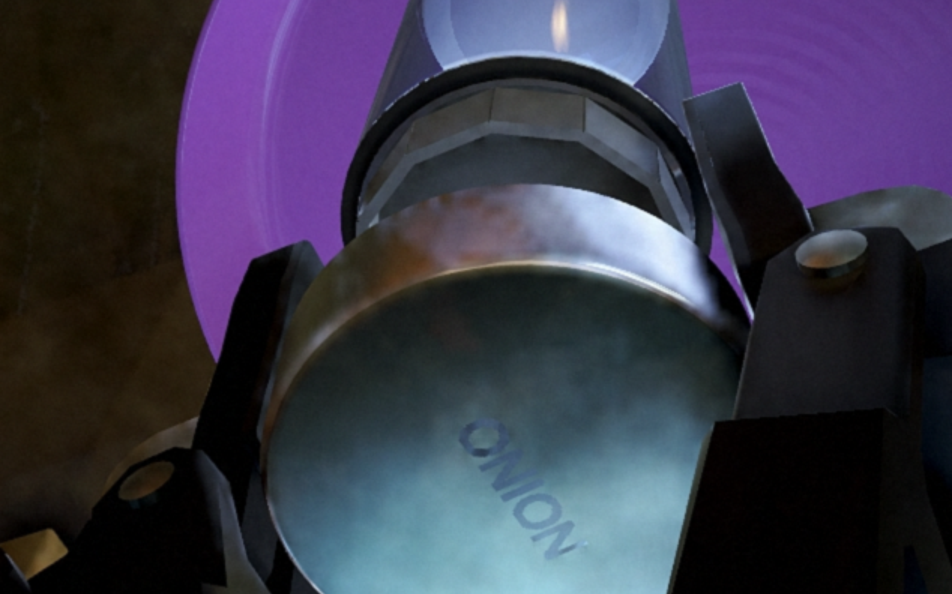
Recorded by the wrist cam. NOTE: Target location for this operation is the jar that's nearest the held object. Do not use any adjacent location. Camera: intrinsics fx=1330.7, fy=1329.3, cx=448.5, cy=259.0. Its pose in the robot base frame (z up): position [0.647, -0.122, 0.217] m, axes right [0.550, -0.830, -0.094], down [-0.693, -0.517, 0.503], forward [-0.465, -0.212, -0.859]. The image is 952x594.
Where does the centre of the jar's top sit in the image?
(519, 276)

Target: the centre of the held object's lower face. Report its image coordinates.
(518, 396)

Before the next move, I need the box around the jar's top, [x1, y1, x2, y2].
[353, 121, 692, 413]

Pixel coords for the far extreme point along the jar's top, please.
(508, 412)

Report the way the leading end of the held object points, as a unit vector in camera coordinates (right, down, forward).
[0.02, -0.49, 0.87]

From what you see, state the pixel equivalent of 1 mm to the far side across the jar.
7.8

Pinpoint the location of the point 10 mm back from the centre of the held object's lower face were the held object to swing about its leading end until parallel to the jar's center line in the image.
(512, 467)

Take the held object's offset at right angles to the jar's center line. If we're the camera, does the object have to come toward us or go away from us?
away from us

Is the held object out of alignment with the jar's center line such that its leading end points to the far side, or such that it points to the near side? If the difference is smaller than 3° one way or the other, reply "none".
none

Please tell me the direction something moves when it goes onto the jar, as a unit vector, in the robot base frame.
[0.00, 0.00, -1.00]

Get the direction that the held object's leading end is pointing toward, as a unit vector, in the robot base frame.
[-0.05, 0.05, -1.00]

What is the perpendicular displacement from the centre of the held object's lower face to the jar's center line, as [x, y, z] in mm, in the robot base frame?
[-3.5, -1.1, 0.0]

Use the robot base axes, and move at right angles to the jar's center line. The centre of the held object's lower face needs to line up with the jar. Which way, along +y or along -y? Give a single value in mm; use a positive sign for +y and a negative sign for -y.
-1.1
